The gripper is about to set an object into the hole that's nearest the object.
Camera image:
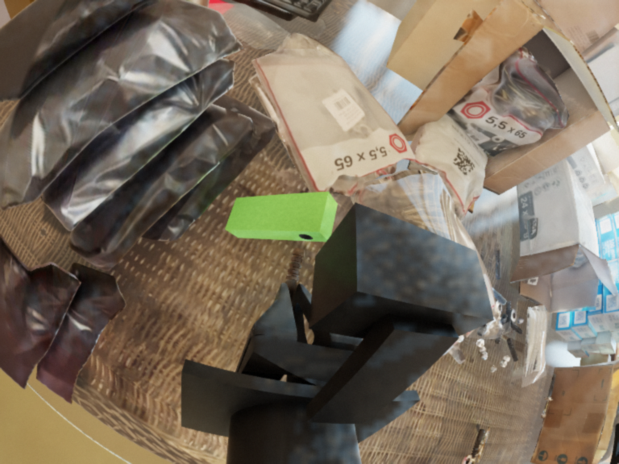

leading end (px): [299, 248]
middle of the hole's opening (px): [305, 237]
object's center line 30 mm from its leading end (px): [289, 288]
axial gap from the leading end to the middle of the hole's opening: 13.6 mm
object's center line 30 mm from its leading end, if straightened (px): [289, 287]
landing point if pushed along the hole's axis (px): [303, 232]
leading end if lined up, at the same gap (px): [301, 253]
